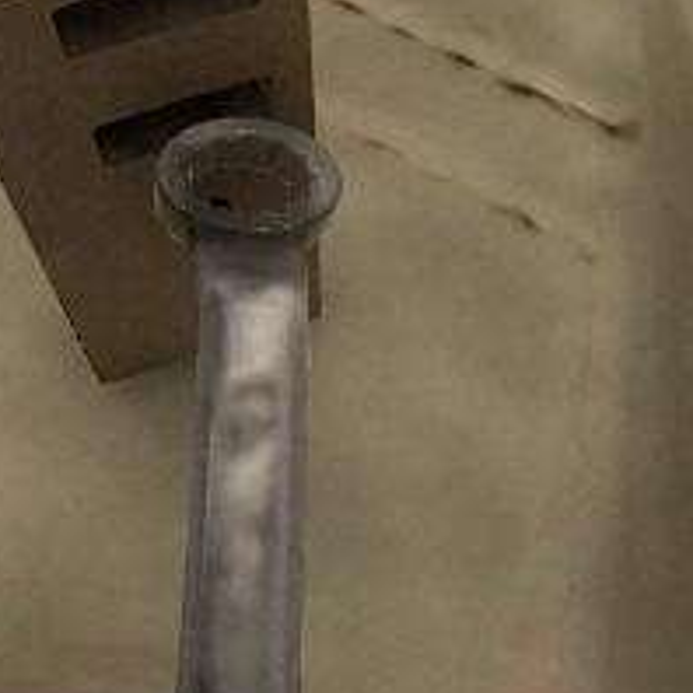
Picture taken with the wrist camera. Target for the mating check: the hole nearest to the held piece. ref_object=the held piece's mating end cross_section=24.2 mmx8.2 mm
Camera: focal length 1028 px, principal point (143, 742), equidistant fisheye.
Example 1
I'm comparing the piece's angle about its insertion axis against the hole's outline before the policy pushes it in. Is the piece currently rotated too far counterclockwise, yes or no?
No.

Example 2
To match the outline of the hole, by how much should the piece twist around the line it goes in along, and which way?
Anticlockwise, 8°.

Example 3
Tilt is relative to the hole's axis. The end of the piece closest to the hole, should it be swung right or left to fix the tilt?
It should be swung left.

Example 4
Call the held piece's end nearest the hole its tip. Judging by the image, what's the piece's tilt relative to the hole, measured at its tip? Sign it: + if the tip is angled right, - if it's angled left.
20°

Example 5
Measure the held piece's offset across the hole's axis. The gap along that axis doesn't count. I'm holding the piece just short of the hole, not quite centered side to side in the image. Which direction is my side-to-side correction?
Leftward.

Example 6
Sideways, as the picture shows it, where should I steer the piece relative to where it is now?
Further left
